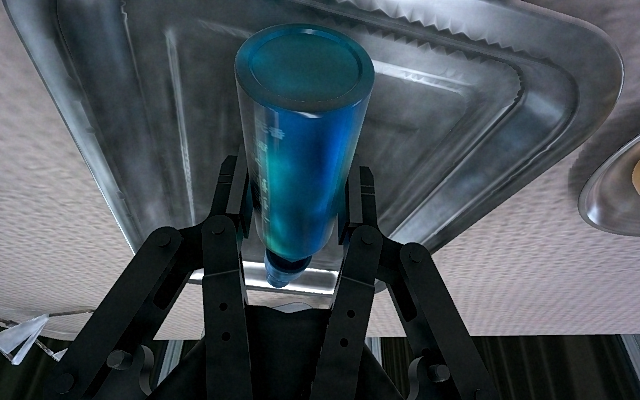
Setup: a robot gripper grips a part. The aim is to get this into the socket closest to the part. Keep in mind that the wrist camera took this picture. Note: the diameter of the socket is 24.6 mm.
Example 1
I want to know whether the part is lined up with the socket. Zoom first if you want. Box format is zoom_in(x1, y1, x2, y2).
zoom_in(230, 160, 370, 300)
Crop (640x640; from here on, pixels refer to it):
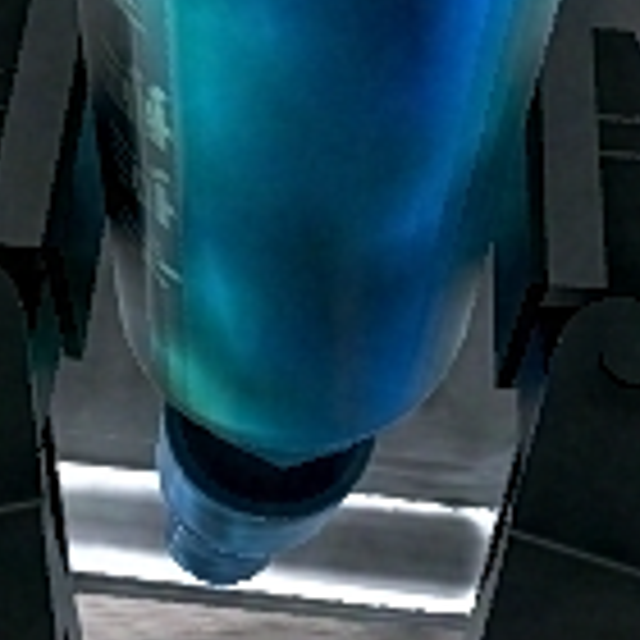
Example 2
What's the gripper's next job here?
Tilt the part's back end 8° right and 3° farther from the camera, pivoting on its leading end. Then push it straight in.
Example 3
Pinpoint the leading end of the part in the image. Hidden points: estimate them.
(290,381)
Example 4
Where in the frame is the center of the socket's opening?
(272,416)
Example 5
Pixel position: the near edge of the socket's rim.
(236,497)
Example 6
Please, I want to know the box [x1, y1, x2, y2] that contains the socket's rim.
[179, 332, 361, 505]
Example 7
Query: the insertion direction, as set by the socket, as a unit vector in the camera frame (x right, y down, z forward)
[-0.24, 0.51, 0.82]
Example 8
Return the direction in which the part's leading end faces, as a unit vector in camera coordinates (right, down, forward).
[-0.09, 0.52, 0.85]
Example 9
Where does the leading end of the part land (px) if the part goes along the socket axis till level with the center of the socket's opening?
(274,417)
